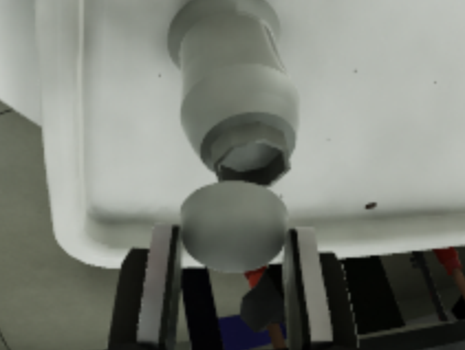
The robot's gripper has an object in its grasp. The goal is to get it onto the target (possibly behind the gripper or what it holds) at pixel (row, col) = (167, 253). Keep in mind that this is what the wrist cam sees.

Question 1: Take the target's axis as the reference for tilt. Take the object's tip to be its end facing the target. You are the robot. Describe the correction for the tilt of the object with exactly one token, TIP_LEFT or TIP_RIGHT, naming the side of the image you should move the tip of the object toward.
TIP_LEFT

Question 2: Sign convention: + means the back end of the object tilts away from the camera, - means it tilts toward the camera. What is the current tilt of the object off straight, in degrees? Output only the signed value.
-5.8

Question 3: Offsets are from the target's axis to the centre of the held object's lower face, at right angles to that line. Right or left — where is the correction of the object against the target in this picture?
Right

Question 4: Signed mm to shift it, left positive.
-8 mm
